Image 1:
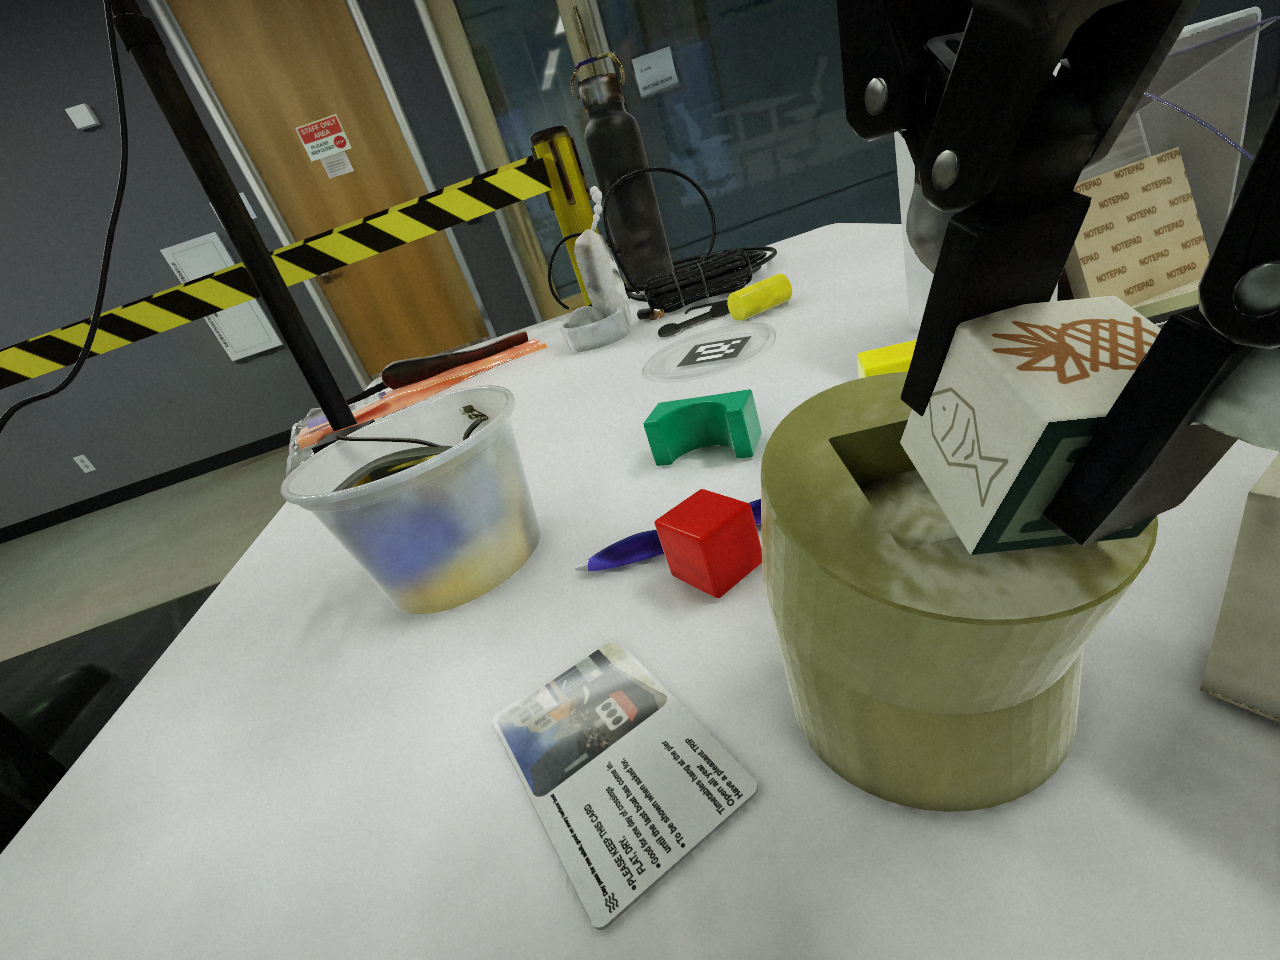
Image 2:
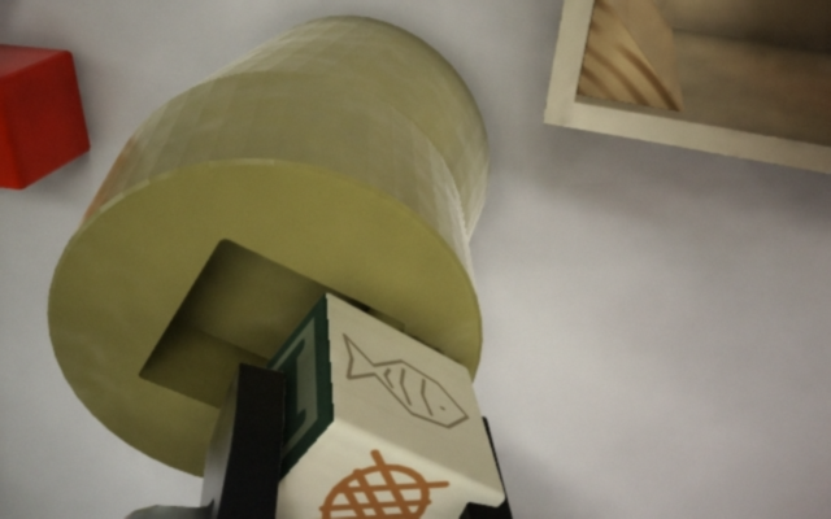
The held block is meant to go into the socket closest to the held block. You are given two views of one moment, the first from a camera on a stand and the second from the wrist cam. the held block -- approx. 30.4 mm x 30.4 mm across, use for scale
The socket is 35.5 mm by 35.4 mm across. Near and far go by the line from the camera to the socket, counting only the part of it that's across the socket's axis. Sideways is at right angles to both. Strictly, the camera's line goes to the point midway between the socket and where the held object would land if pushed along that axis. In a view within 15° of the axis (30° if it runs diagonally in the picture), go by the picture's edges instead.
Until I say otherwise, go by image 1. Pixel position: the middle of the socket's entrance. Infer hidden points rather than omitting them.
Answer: [938, 469]

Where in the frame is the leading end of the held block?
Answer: [1007, 486]

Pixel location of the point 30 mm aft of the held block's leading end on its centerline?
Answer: [1083, 352]

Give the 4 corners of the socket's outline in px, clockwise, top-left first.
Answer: [827, 438], [969, 404], [1075, 508], [901, 550]

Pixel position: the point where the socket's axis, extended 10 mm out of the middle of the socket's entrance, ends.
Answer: [948, 435]

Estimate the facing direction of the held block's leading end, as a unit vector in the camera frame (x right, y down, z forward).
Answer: [0.06, 0.70, 0.71]

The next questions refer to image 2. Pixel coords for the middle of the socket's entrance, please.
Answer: [270, 350]

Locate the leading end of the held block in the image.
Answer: [348, 389]

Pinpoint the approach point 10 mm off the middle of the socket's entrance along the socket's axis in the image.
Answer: [263, 390]

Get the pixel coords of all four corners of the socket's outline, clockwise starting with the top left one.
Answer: [221, 236], [407, 324], [310, 444], [137, 376]

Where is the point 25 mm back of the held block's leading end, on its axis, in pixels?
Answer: [357, 499]

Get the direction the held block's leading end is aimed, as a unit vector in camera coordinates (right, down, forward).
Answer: [-0.12, -0.51, 0.85]

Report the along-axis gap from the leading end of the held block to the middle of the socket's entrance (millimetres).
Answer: 6.5 mm

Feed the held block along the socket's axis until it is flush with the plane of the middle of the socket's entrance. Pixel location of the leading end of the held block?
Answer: [349, 363]

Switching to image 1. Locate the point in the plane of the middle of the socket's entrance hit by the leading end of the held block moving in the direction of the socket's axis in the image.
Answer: [998, 509]

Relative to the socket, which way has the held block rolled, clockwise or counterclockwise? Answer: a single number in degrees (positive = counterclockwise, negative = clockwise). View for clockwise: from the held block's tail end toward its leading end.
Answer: -5

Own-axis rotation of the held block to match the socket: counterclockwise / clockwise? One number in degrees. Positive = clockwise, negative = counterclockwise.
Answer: -5

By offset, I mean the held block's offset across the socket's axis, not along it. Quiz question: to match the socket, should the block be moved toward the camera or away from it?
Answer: Away from it

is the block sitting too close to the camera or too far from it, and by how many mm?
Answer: too close to the camera, 7.0 mm

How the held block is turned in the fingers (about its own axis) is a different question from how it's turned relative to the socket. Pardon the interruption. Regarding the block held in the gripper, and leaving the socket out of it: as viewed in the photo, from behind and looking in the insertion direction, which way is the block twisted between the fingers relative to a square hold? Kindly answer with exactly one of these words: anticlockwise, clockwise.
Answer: clockwise

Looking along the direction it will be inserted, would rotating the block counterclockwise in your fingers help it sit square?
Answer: Yes

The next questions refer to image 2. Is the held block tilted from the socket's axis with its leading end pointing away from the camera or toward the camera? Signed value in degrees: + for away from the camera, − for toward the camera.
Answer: +4

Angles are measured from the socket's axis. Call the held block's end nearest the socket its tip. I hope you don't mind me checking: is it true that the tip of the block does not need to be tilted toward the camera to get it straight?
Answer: No
